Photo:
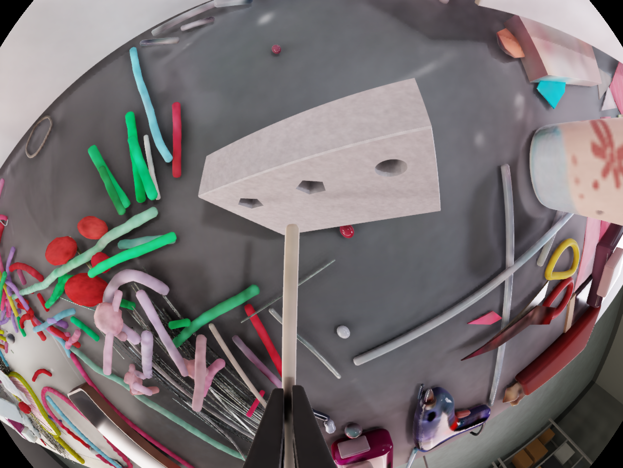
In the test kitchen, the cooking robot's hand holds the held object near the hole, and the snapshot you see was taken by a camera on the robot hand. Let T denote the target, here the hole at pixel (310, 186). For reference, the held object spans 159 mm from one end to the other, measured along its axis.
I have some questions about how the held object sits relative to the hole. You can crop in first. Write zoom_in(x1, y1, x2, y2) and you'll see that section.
zoom_in(220, 140, 380, 300)
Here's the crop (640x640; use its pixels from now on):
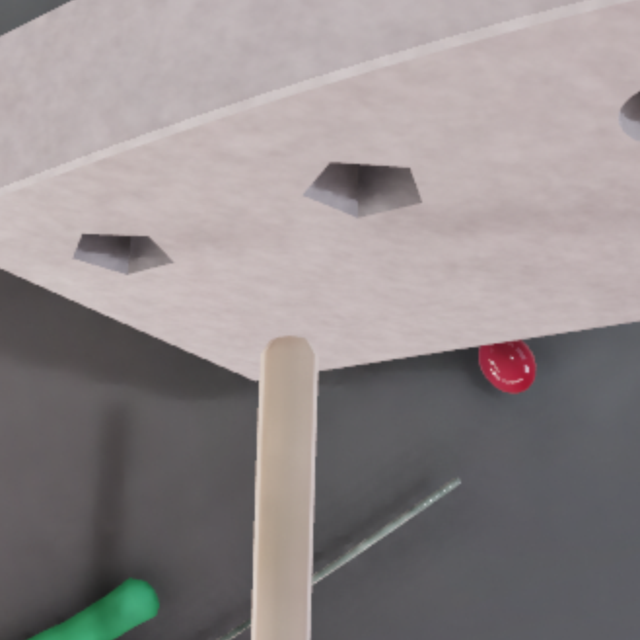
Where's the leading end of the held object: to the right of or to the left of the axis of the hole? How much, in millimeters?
left, 5 mm
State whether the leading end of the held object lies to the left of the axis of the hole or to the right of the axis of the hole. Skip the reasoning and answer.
left
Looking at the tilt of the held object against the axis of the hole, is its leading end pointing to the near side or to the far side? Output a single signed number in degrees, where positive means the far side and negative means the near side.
-9.1
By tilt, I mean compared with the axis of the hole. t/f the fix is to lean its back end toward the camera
true
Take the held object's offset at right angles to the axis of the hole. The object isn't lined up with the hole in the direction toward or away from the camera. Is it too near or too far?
Too far
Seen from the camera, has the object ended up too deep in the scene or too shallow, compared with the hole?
Too deep
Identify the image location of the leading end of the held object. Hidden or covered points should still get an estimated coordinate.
(289, 335)
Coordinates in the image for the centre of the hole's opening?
(361, 187)
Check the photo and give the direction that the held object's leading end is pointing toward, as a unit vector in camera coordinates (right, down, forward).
[0.03, -0.99, 0.13]
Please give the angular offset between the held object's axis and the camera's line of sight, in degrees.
80.3 degrees
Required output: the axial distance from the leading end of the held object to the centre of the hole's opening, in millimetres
9 mm
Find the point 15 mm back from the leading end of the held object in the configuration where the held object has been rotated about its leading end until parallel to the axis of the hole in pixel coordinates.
(283, 523)
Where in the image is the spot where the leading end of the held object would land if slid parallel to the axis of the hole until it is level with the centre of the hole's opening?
(292, 235)
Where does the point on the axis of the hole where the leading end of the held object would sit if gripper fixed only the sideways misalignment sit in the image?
(360, 295)
